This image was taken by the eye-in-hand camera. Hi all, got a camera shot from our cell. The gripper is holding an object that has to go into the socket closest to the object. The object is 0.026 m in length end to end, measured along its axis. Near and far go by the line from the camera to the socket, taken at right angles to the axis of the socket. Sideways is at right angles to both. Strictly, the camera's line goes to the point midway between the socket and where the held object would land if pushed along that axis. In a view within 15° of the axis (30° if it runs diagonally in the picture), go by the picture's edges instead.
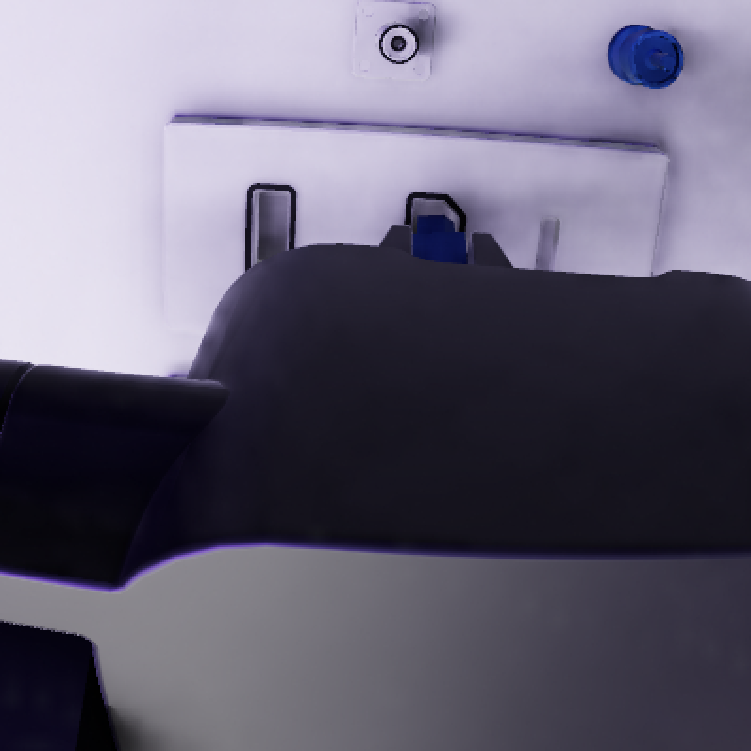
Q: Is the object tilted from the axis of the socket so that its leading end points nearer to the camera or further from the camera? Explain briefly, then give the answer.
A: Leading end at (436, 246)
10 mm back along its center line: (437, 273)
If it were straight, that would be at (442, 260)
The difference has a component of 11.1 px further from the camera
At about 4.42 px/mm, that's 11.1 / 4.42 = 2.5 mm
Its tail end leans asin(2.5 / 10) = 14° that way, so its leading end points nearer to the camera
Answer: Nearer

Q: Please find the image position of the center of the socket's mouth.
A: (433, 241)

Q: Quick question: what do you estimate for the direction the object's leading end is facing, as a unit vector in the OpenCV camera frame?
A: [0.00, -0.59, 0.81]

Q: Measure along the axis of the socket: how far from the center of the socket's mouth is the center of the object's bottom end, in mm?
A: 4.7 mm
